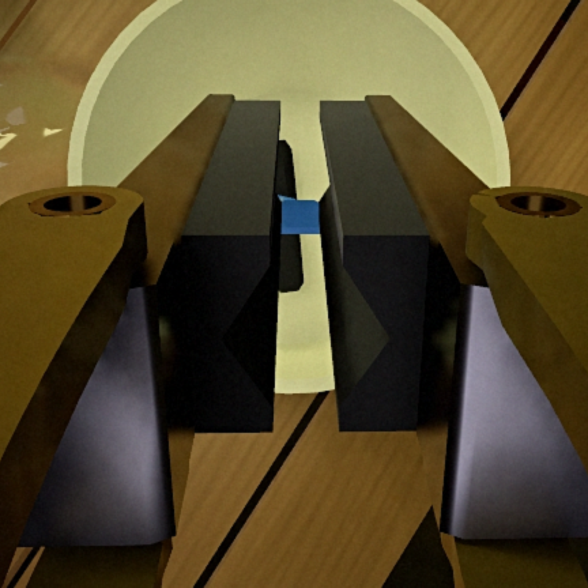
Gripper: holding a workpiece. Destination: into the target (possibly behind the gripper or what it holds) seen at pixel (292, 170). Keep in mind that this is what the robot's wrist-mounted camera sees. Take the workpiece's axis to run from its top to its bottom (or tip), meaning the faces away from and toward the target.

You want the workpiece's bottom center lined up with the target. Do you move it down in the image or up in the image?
Up
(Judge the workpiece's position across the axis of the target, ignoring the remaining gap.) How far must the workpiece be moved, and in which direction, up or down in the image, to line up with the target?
17 mm up
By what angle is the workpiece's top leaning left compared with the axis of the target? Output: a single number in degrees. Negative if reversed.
1
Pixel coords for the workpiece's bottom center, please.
[299, 219]
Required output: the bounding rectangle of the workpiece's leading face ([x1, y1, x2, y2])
[276, 205, 322, 234]
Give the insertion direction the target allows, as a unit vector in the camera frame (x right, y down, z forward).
[-0.06, 0.09, 0.99]
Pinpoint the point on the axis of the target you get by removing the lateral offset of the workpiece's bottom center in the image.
[295, 127]
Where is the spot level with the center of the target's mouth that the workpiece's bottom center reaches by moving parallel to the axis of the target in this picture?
[296, 246]
